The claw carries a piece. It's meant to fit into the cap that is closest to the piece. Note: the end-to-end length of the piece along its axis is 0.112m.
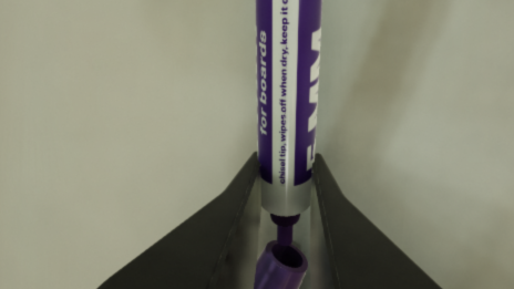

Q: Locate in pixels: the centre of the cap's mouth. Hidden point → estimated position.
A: (287, 255)
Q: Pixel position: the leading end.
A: (284, 244)
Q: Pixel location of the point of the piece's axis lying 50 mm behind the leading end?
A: (287, 110)
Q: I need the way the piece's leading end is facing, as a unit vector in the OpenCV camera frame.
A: [-0.02, 0.89, 0.45]
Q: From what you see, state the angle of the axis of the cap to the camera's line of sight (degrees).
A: 58°
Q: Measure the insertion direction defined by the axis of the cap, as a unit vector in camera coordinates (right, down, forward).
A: [-0.41, 0.88, 0.24]
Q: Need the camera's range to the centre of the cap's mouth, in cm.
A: 16.7 cm
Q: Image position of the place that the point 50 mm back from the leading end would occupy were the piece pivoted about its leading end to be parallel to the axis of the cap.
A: (353, 110)
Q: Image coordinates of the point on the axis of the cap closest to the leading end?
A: (291, 246)
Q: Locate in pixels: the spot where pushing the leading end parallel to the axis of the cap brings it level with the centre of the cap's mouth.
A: (280, 253)
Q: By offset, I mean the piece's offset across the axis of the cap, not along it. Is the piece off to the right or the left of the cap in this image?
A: The left
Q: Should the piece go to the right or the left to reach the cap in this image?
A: The right
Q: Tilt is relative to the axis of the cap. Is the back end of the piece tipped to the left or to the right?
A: left
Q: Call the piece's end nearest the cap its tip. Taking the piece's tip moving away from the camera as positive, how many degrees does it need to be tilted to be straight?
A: -18°
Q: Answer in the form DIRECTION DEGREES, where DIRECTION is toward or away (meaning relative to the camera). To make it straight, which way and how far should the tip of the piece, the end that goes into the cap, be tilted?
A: toward 18
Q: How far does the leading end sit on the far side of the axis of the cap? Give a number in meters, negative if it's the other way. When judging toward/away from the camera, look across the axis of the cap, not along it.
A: -0.0012
